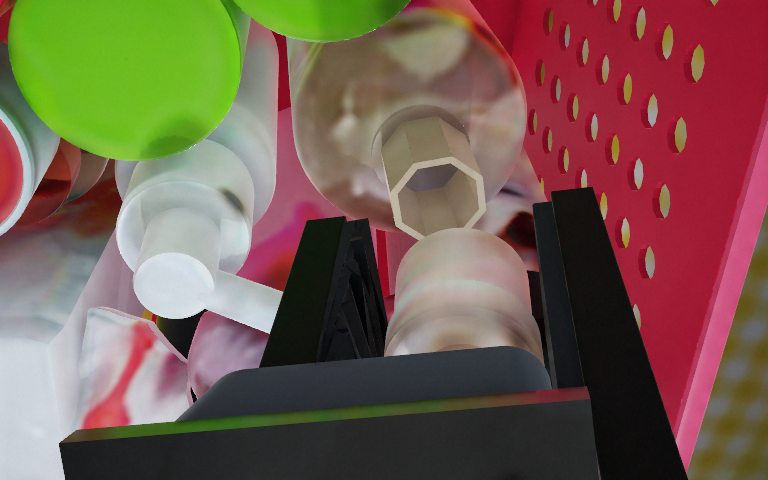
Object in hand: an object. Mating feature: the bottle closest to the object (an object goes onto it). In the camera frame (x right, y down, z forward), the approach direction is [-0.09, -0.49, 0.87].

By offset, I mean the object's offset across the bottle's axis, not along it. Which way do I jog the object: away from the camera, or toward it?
toward

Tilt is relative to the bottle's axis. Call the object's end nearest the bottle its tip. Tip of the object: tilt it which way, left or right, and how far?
10° to the left

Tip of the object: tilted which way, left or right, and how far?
10° to the right
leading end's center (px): [461, 285]
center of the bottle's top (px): [438, 202]
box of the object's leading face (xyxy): [396, 228, 528, 339]
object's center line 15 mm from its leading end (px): [459, 334]
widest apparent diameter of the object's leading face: 133 px
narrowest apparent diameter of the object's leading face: 111 px
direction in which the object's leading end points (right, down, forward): [0.10, -0.49, 0.86]
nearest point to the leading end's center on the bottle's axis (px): [459, 268]
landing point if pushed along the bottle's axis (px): [440, 218]
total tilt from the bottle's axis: 11°
